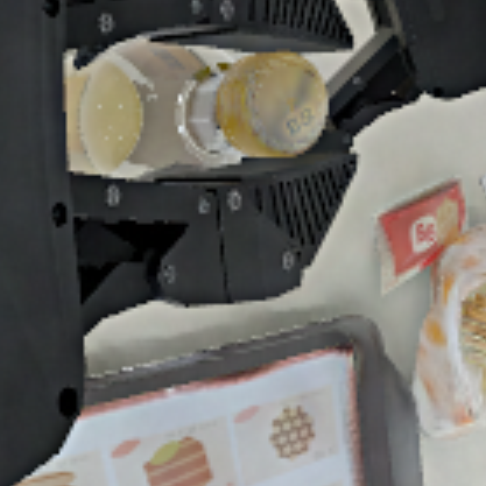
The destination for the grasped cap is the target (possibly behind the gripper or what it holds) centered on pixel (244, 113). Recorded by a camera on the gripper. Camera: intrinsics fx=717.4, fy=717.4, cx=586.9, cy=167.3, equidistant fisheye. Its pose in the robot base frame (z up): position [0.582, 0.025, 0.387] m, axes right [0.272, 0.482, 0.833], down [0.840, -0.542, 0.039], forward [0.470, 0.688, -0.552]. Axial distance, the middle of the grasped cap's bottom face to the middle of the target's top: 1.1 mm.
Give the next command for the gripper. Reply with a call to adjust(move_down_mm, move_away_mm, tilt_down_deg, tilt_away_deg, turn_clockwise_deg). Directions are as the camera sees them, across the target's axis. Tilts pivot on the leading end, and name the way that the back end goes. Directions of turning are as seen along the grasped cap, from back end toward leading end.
adjust(2.2, -4.5, 0, -2, 0)
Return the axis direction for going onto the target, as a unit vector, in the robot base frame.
[0.00, 0.00, -1.00]
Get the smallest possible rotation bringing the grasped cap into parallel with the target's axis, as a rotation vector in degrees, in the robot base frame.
[2, -1, 0]
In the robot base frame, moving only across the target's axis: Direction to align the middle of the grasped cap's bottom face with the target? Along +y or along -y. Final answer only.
-y
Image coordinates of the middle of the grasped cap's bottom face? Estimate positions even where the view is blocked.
[258, 105]
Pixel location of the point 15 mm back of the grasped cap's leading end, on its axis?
[286, 104]
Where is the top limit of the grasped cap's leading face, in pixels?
[257, 54]
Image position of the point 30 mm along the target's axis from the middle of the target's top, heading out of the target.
[297, 111]
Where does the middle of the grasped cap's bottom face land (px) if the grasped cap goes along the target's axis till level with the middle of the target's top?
[256, 105]
